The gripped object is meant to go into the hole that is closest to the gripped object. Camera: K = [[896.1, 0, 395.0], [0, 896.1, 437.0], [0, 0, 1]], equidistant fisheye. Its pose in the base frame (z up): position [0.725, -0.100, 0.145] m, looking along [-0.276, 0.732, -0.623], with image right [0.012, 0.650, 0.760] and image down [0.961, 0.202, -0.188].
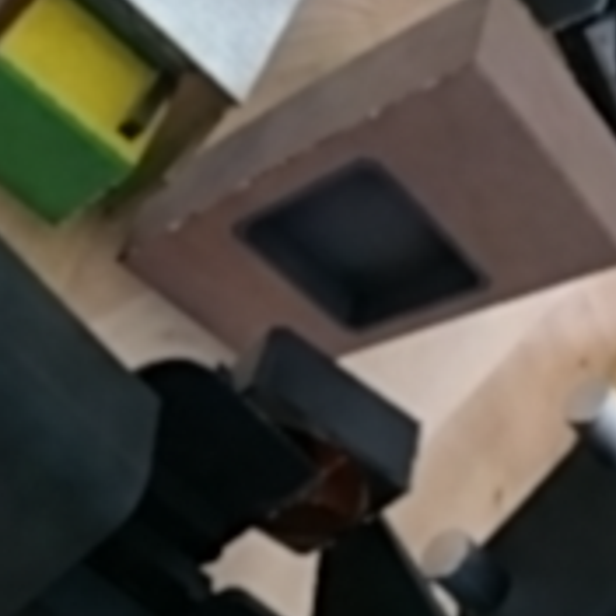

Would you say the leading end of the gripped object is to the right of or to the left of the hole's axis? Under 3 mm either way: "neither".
neither
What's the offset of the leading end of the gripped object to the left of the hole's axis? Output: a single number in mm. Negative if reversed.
2.0
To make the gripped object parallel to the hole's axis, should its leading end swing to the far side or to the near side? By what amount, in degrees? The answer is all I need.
near side, 12°
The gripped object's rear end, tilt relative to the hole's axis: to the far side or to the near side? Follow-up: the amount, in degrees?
near side, 12°
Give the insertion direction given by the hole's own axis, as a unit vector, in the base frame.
[-0.95, 0.32, 0.00]
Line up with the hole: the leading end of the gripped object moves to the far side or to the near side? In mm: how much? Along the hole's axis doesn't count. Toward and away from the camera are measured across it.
near side, 14.9 mm
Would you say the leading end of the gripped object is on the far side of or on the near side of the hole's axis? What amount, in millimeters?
far side, 14.9 mm
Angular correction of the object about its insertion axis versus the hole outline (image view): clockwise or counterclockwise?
clockwise
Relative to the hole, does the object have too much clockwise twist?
No.
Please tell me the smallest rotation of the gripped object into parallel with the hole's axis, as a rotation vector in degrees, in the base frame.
[3, 9, 8]
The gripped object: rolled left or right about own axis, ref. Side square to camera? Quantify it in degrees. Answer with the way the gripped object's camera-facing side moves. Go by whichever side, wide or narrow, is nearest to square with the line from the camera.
right, 24°
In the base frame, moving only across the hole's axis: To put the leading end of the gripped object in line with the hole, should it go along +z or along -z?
+z
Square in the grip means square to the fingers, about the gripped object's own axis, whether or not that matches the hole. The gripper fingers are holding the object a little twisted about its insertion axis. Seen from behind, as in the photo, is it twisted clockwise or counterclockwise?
Counterclockwise
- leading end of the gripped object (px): (302, 416)
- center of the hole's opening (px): (359, 256)
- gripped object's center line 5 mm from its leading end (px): (297, 432)
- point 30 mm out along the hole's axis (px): (329, 356)
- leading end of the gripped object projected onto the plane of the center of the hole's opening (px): (340, 290)
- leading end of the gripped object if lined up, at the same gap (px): (320, 386)
